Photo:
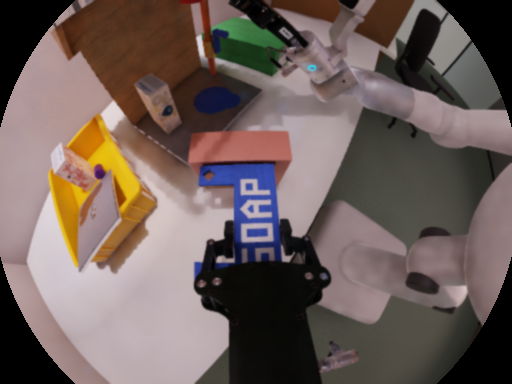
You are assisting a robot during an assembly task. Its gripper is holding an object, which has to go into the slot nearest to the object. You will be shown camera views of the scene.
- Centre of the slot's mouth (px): (239, 163)
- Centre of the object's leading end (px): (236, 166)
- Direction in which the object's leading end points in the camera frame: [-0.04, -0.92, 0.39]
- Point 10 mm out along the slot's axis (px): (239, 171)
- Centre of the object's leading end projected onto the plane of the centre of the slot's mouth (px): (236, 163)
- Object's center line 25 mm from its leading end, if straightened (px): (237, 187)
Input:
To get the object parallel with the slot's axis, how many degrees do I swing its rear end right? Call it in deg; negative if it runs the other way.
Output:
1
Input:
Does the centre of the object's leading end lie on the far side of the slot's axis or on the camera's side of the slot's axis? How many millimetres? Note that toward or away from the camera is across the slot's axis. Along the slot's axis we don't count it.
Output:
Can't tell exactly from this view: probably between 4.0 mm to the camera's side and 8.0 mm to the far side. A closer look or another angle would help.
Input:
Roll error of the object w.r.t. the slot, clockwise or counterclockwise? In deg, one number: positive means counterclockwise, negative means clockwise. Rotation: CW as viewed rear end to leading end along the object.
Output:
1
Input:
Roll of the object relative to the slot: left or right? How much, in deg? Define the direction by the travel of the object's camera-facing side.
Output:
1° left
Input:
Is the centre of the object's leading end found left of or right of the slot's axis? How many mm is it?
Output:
2.7 mm left
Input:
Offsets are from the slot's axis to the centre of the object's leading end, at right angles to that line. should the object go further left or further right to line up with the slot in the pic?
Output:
further right
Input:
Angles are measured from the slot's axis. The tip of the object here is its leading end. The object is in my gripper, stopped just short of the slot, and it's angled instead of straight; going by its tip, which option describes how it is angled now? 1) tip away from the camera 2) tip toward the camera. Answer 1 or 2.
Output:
1
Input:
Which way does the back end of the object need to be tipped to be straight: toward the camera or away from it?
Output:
The back end needs to be tipped away from the camera.
